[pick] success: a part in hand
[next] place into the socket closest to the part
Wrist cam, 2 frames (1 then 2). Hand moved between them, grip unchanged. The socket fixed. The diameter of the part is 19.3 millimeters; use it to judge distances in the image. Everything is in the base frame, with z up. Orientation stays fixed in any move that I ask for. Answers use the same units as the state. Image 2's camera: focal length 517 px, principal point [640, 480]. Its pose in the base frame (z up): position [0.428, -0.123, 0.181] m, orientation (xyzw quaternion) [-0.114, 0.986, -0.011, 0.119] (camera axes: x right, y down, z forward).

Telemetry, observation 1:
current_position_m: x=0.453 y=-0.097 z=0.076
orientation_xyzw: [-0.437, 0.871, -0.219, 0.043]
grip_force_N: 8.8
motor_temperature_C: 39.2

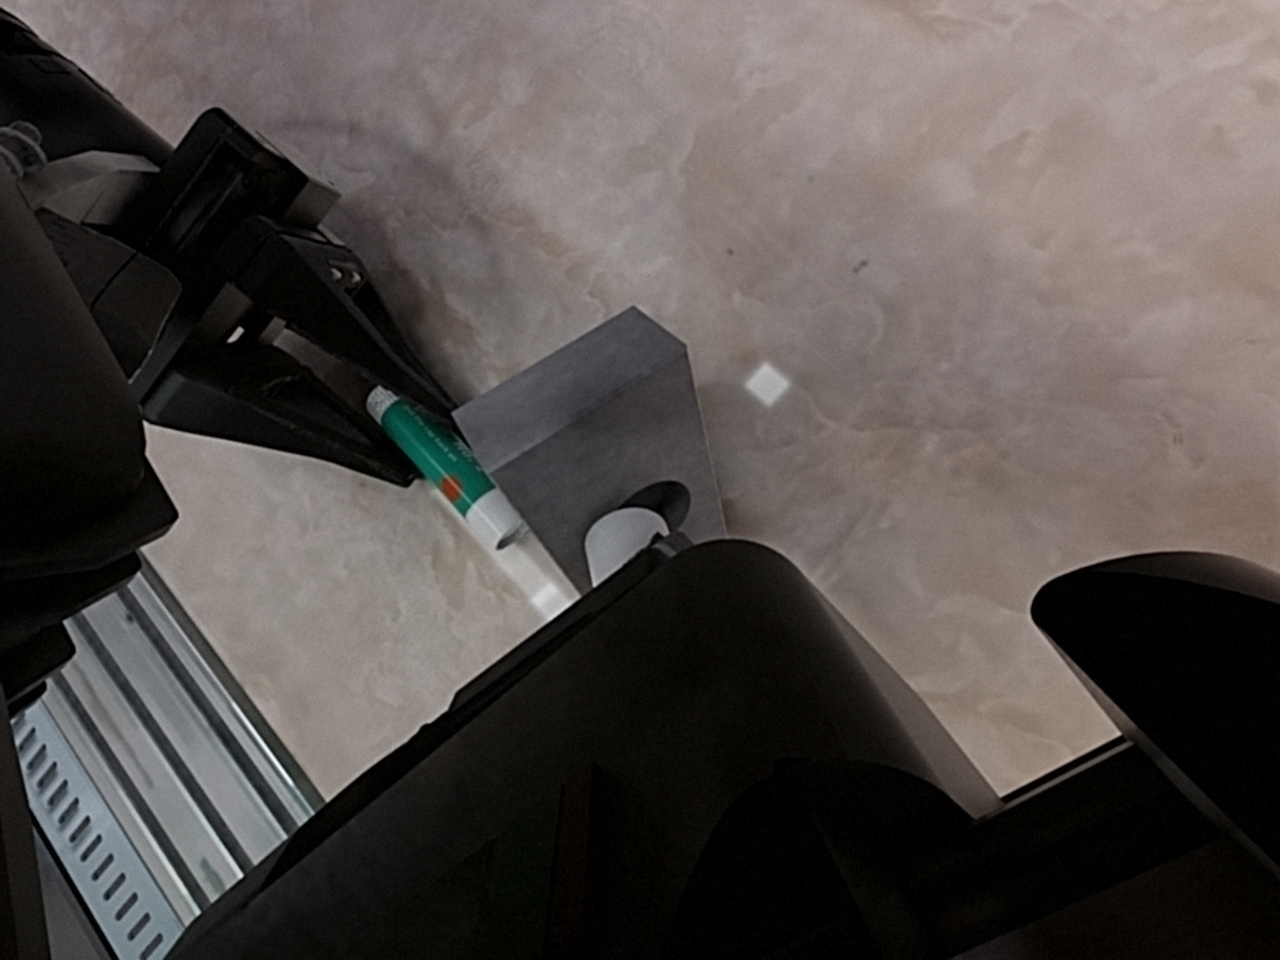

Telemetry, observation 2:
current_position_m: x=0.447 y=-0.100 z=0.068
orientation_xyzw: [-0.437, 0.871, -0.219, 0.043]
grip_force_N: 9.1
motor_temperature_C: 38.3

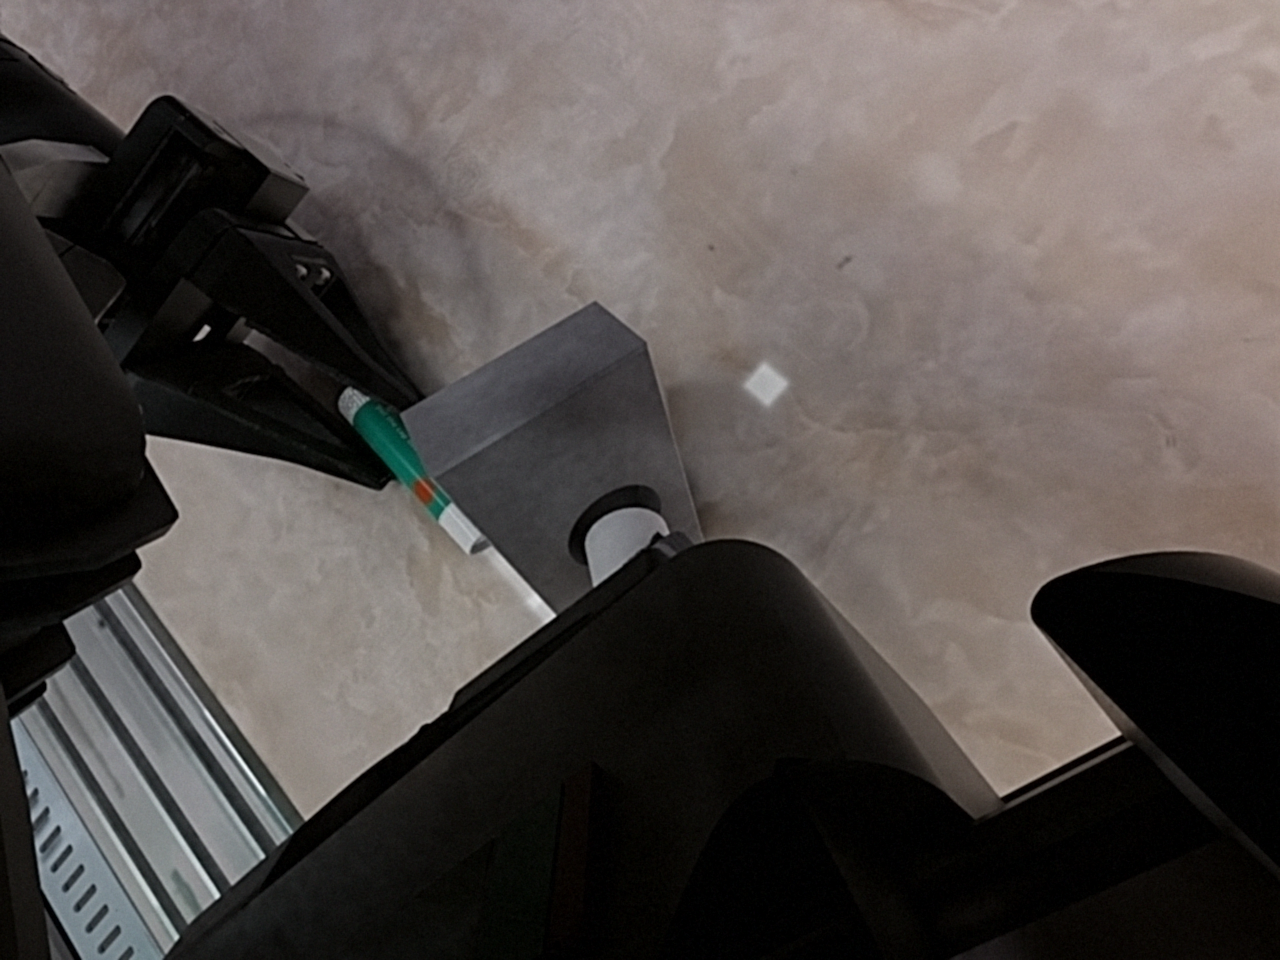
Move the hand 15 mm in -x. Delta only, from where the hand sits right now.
x=-0.015 y=0.000 z=0.000
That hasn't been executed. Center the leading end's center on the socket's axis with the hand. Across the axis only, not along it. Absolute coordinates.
x=0.447 y=-0.100 z=0.068
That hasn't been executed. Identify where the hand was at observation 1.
x=0.453 y=-0.097 z=0.076
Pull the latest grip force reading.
9.1 N
